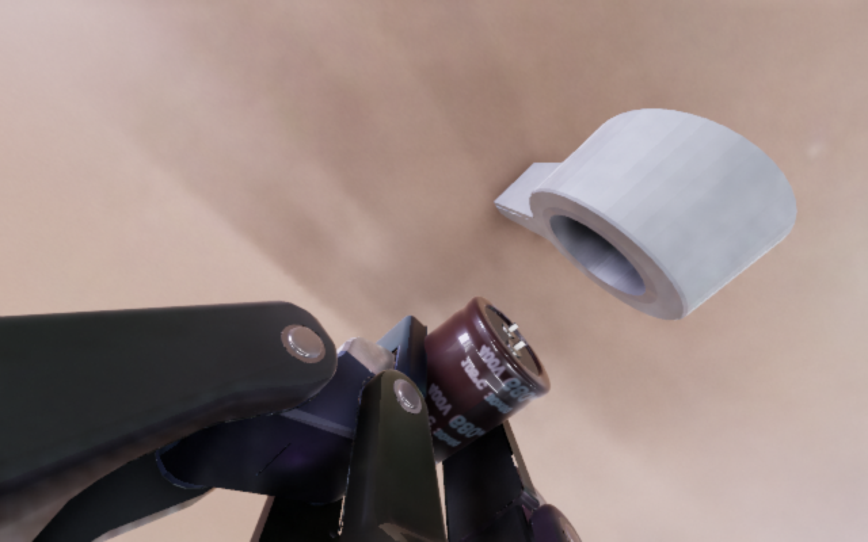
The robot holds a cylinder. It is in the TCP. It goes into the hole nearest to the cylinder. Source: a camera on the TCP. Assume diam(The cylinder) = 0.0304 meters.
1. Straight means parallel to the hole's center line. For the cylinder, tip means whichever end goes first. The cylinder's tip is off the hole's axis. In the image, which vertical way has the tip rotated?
Down
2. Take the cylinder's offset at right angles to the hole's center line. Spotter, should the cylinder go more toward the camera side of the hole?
No
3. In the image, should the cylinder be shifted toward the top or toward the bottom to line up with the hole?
Toward the top
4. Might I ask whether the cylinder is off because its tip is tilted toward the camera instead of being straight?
Yes
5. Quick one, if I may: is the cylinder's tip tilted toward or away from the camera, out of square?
Toward
